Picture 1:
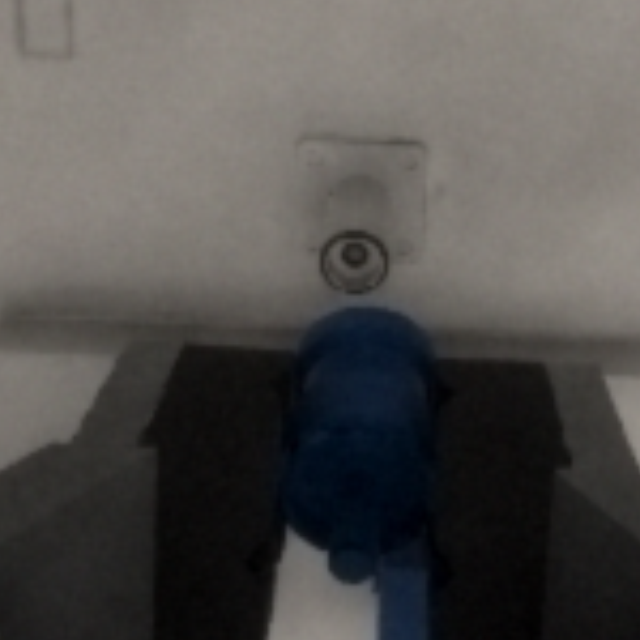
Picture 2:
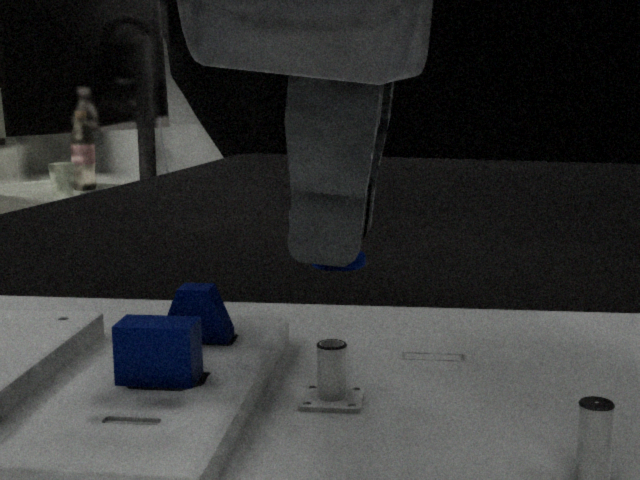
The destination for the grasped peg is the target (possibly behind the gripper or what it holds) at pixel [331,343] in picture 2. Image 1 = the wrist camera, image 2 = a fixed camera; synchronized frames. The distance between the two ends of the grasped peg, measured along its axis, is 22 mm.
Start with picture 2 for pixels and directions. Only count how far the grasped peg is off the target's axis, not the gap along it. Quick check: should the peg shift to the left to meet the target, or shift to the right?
It should shift to the left.
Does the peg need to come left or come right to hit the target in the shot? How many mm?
Left, 1.9 mm
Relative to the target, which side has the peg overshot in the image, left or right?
Right
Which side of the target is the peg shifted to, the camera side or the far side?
The camera side, 2.4 mm.
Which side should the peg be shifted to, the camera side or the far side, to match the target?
The far side, 2.4 mm.
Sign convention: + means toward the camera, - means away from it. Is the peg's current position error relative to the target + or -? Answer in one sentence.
The error is +.
